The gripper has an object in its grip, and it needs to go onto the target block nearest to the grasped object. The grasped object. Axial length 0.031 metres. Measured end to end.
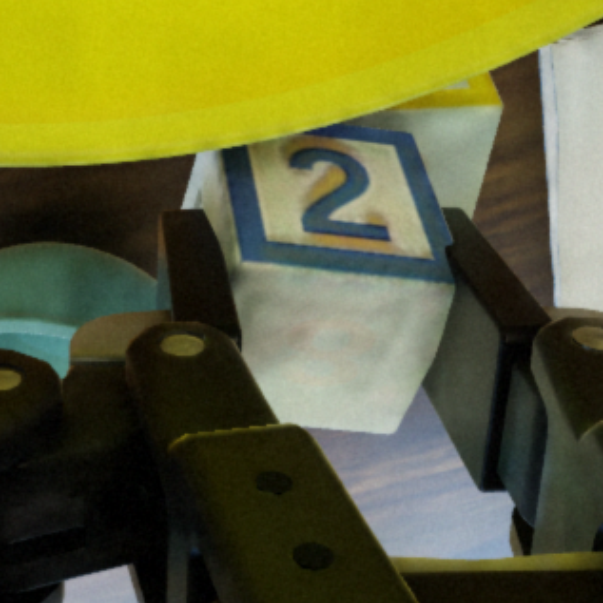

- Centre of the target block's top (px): [387, 184]
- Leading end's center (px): [285, 195]
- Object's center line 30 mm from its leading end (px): [319, 353]
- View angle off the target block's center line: 46.9°
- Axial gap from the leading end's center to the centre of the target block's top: 2 mm
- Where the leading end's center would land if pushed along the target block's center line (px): [282, 184]
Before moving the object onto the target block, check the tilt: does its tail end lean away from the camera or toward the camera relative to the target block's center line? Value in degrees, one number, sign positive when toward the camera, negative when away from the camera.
2.9
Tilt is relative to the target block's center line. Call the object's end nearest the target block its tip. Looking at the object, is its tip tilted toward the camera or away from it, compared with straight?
away
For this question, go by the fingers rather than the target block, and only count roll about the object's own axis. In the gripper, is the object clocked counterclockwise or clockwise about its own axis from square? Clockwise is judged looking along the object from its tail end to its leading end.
Clockwise
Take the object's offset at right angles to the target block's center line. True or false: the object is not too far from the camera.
True
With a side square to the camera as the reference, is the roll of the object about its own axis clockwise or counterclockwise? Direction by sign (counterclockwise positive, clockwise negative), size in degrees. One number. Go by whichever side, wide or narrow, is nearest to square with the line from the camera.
-24.3
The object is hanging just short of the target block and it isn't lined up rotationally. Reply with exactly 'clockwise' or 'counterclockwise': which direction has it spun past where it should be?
clockwise
